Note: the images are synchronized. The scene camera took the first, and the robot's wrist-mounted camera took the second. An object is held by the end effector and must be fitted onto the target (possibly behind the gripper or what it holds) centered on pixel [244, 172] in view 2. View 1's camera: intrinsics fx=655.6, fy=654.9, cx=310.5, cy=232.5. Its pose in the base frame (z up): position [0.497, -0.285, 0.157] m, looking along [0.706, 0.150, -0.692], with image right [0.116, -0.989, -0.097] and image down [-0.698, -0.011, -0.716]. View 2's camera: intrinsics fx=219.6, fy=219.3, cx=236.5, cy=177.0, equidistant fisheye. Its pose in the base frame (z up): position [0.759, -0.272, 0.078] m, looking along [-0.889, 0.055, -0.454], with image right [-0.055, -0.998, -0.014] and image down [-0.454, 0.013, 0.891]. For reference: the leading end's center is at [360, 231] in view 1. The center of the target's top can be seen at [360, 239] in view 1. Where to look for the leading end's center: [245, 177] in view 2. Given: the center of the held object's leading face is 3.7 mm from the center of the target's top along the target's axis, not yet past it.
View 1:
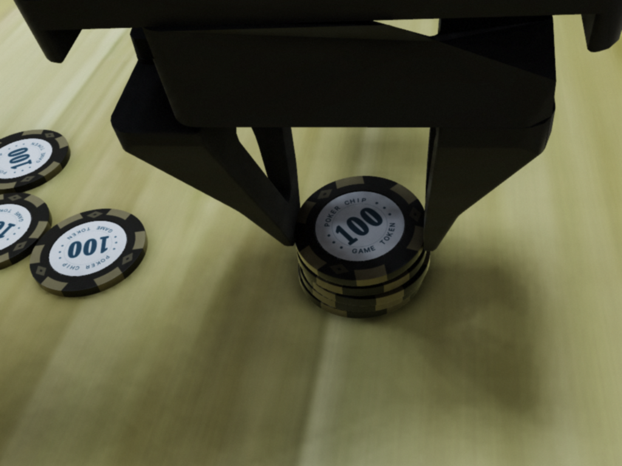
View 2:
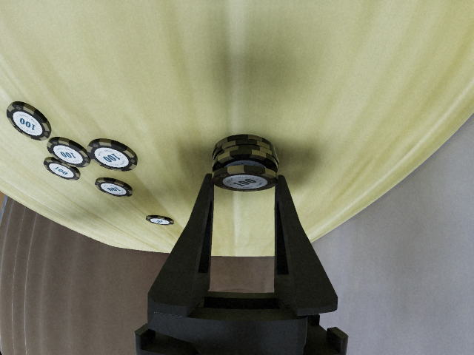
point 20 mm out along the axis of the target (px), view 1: [357, 190]
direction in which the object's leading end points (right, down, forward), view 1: [0.13, 0.61, 0.78]
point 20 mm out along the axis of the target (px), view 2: [244, 202]
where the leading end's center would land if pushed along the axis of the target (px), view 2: [245, 172]
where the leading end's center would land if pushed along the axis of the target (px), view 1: [360, 240]
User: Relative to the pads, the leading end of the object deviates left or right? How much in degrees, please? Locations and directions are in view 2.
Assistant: Unclear from this view: somewhere between 31 degrees left and 12 degrees right. I'd look again from closer, or from another side.
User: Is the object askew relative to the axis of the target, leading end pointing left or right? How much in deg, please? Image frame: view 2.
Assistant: 1 degree right
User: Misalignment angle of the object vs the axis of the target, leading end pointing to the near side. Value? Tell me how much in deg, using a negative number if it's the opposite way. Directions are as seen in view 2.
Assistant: 8
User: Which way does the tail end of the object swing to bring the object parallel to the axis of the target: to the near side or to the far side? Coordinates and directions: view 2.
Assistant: near side
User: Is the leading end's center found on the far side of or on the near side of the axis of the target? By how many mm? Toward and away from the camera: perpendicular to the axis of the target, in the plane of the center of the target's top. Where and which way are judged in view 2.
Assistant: 0.2 mm to the far side
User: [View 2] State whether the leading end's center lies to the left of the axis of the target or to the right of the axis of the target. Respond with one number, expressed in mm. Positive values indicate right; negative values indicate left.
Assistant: 0.1
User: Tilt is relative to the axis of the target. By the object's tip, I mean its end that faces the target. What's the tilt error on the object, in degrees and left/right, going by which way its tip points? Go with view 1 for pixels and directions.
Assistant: 2° right
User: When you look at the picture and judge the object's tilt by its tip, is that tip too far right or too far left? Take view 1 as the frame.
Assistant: The tip is too far right.
